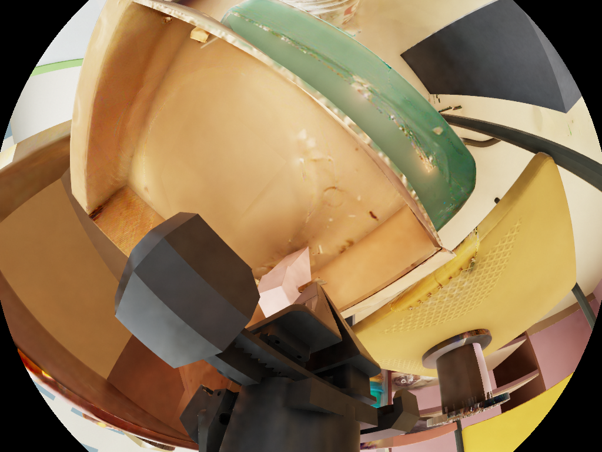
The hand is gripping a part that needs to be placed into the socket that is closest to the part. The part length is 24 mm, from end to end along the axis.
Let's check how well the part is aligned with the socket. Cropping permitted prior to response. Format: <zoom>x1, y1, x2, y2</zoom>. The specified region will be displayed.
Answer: <zoom>250, 240, 350, 340</zoom>
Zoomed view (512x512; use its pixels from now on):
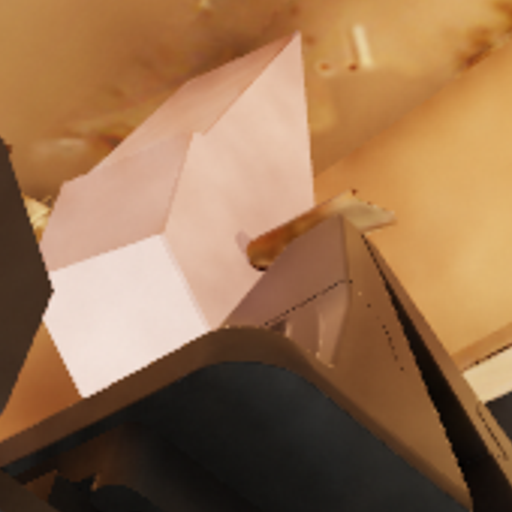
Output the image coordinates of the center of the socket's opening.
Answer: (252, 253)
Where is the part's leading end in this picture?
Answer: (249, 254)
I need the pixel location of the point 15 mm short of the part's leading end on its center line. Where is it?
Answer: (336, 224)
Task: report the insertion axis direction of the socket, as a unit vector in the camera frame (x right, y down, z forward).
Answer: [-0.80, 0.42, 0.43]
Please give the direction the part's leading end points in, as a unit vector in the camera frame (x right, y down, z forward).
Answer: [-0.89, 0.39, 0.24]
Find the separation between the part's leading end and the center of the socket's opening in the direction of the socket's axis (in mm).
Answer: 1.1 mm
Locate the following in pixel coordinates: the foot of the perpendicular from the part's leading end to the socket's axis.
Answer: (257, 251)
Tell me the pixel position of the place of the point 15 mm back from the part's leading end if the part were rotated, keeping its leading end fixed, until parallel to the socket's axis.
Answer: (329, 226)
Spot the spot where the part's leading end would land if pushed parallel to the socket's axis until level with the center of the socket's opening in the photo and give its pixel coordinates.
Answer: (243, 256)
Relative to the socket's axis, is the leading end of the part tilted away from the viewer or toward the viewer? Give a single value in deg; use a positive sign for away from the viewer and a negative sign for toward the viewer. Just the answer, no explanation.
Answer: -12
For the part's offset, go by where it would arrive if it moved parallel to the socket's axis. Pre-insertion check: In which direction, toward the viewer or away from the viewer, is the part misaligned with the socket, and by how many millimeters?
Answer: Toward the viewer, 2.7 mm
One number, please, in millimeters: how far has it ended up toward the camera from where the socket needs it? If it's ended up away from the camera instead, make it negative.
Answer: +2.7 mm
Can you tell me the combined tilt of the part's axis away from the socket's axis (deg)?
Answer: 12°
